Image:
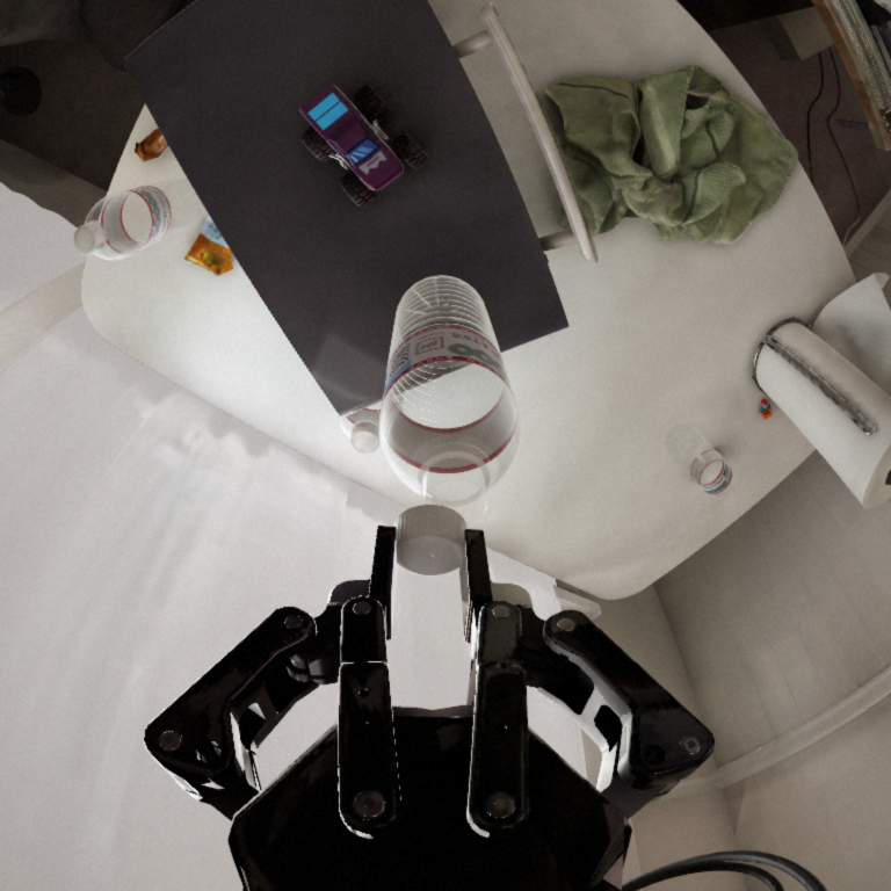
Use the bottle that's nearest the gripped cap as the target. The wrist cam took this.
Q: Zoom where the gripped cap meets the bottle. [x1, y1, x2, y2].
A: [340, 420, 530, 610]
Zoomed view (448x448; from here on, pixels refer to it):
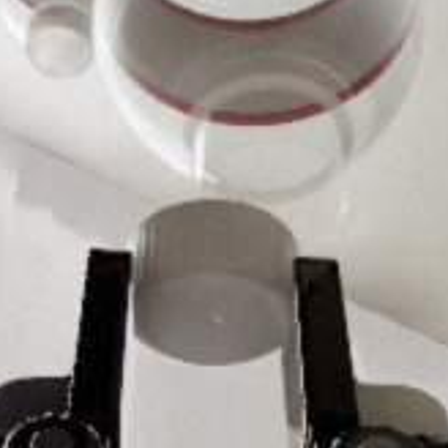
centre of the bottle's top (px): x=268, y=146
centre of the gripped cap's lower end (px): x=212, y=257
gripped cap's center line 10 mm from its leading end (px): x=212, y=307
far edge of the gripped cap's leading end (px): x=216, y=309
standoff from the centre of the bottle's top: 16.8 mm
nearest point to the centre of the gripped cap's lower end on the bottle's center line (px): x=274, y=218
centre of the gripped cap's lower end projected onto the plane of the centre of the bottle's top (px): x=211, y=185
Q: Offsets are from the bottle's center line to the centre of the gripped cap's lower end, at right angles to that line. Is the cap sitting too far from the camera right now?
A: Yes
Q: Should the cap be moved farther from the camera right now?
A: No
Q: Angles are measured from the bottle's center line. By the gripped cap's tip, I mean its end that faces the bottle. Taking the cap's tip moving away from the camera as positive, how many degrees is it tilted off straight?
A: -2°
